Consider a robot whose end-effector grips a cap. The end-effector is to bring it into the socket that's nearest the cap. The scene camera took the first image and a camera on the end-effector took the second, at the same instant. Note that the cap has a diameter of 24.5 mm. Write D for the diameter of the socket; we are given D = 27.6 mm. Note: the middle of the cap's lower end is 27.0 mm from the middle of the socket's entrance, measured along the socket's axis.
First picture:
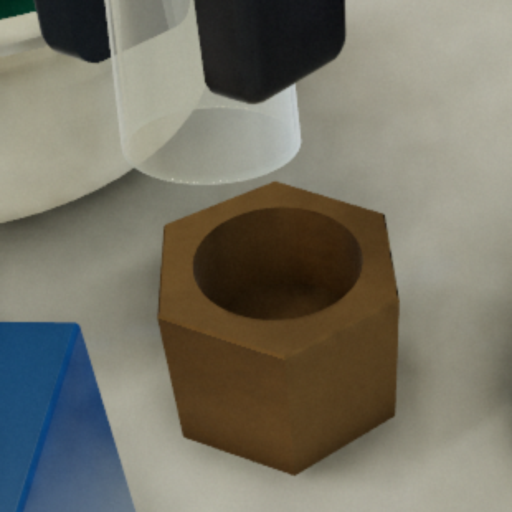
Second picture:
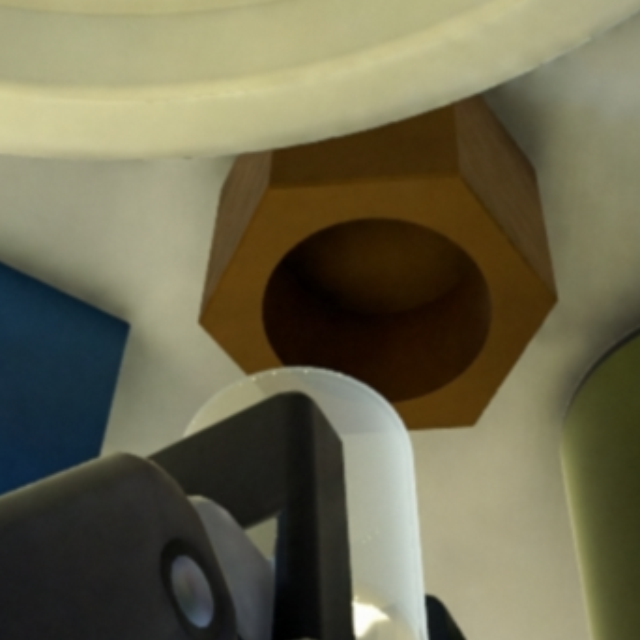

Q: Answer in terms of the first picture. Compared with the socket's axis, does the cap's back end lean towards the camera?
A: no

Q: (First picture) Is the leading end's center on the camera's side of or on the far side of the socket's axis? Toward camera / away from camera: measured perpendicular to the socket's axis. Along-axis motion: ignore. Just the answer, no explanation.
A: camera's side

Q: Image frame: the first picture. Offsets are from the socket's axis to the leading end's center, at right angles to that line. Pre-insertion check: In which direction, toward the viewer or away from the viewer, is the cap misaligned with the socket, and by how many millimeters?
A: Toward the viewer, 3 mm
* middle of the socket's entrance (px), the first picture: x=279, y=260
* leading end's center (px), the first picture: x=213, y=142
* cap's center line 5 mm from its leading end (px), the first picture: x=210, y=111
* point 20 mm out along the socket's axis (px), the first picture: x=271, y=165
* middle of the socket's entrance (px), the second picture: x=376, y=314
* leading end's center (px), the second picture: x=295, y=467
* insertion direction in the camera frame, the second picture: [0.01, -0.54, 0.84]
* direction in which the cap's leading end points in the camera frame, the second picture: [-0.07, -0.42, 0.91]
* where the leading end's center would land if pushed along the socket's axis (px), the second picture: x=306, y=313
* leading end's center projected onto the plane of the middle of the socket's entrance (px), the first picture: x=231, y=277
